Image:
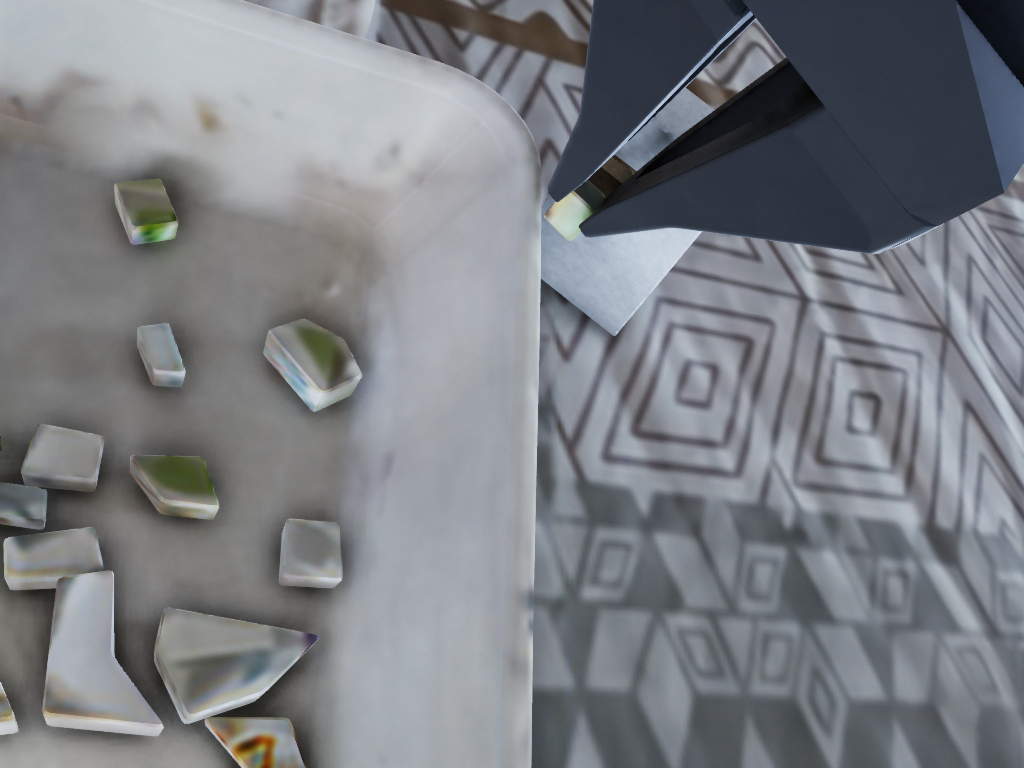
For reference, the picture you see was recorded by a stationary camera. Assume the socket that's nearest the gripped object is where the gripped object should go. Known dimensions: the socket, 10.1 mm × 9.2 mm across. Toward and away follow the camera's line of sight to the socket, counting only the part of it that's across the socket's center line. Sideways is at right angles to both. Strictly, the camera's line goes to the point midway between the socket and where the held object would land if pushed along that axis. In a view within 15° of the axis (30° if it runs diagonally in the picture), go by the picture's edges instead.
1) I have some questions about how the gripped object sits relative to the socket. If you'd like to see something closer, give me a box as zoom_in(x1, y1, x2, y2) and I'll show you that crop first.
zoom_in(530, 90, 710, 270)
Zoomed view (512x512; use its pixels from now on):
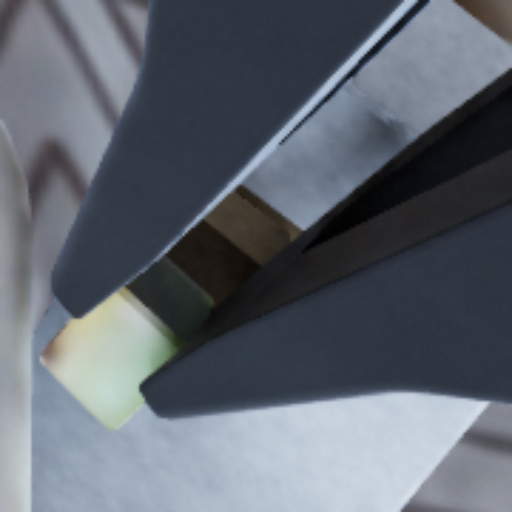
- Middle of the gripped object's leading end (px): (148, 311)
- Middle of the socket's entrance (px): (214, 244)
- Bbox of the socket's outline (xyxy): [139, 159, 293, 325]
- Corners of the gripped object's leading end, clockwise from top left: (152, 239), (218, 301), (143, 382), (78, 321)
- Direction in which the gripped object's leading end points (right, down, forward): [0.25, -0.42, 0.87]
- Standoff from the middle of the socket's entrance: 14 mm
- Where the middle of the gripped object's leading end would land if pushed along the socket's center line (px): (235, 222)
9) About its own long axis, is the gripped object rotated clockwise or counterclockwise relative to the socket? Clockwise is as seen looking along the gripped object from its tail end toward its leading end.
Clockwise
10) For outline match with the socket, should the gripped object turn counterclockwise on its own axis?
Yes
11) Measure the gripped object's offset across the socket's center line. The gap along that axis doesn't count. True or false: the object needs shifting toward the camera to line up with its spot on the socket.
False
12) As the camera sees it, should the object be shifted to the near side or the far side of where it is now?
the far side
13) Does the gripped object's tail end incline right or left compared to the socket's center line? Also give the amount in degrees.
Right, 2 deg
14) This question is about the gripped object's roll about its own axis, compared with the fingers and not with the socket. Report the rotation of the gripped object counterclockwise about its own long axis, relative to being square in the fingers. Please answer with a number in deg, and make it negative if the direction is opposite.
7
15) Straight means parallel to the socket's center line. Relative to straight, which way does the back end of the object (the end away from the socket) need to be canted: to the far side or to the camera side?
Far side
